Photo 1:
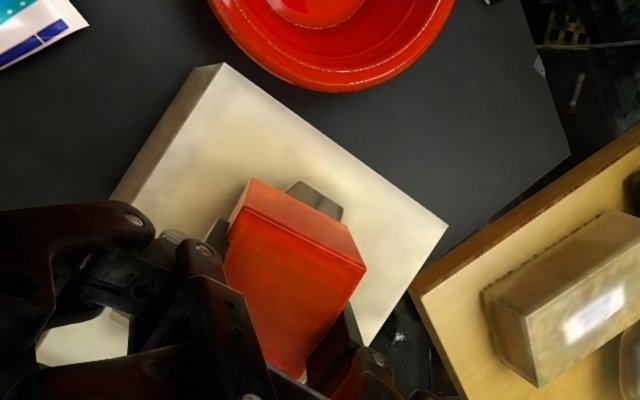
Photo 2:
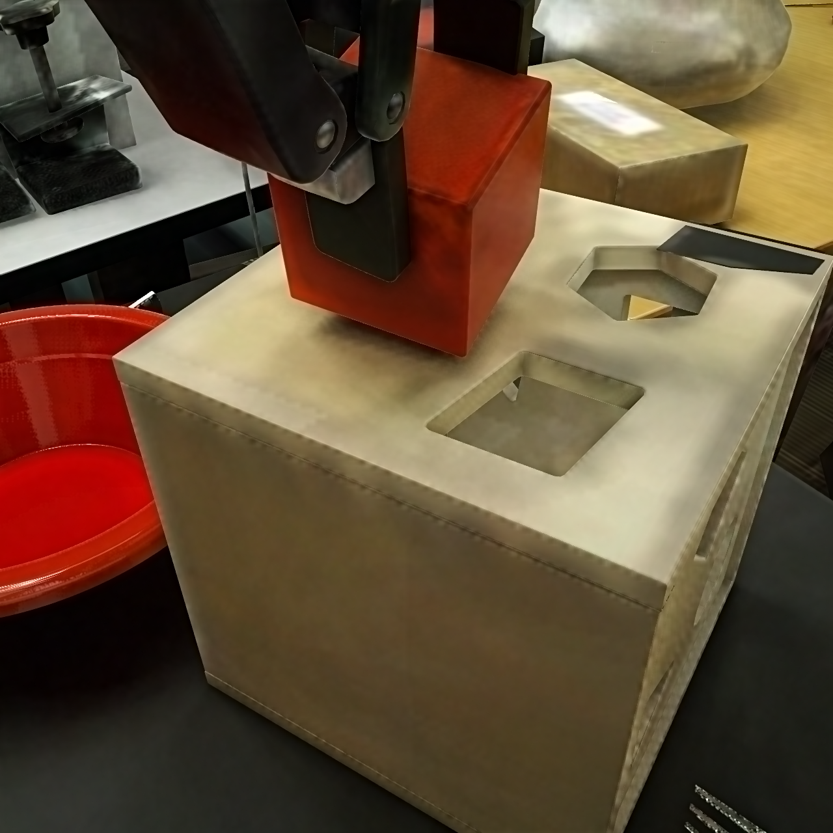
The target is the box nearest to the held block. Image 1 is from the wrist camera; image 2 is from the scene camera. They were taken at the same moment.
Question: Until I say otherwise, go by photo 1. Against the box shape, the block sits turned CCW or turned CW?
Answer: CCW

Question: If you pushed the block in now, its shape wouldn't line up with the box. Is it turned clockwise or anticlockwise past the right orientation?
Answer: It's turned anticlockwise past it.

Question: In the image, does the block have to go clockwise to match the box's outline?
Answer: Yes.

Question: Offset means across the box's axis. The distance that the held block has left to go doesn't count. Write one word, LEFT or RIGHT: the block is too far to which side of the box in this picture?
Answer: RIGHT

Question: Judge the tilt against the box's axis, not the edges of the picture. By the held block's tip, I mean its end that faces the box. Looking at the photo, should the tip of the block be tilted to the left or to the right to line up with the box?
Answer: To the left.

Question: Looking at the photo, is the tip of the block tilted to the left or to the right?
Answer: To the right.

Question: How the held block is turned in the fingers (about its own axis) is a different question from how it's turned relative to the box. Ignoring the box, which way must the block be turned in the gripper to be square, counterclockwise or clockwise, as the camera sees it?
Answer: It must be turned clockwise in the gripper.

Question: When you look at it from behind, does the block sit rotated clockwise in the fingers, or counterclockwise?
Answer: counterclockwise

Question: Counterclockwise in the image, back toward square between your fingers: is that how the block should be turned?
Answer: No

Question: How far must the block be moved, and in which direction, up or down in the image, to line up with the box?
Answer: 21.3 mm down

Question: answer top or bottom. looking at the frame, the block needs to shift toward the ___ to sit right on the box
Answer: bottom
